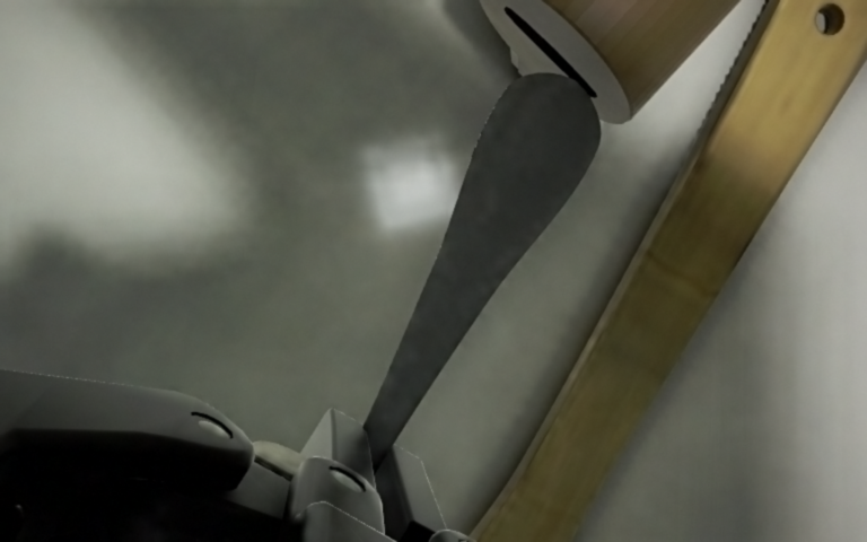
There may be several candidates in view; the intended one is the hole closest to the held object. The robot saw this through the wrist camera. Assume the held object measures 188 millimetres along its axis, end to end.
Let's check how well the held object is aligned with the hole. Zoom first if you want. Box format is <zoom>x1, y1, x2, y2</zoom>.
<zoom>290, 0, 810, 520</zoom>
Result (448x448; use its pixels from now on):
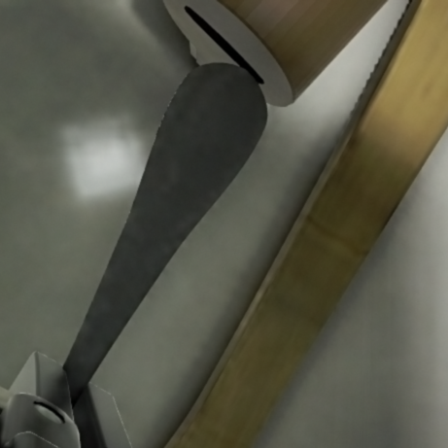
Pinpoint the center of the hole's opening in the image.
(224, 45)
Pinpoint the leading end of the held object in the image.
(243, 70)
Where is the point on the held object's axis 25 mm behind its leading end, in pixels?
(194, 159)
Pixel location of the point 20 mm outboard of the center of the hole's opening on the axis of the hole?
(170, 104)
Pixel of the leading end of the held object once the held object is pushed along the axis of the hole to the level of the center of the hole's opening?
(258, 54)
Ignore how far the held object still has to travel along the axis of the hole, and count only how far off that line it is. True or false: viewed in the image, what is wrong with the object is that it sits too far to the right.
True
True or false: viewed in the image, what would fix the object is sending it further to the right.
False
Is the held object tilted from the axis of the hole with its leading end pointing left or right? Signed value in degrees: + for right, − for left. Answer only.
-12
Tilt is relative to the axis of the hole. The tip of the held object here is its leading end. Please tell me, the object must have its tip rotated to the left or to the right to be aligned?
To the right.
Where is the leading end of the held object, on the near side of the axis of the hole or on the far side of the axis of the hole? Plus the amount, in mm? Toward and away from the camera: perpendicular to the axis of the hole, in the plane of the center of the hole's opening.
13.3 mm to the near side
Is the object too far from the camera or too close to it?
Too close to the camera, by 13.3 mm.
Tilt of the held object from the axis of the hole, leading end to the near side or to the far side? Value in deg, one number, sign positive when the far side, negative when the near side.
14
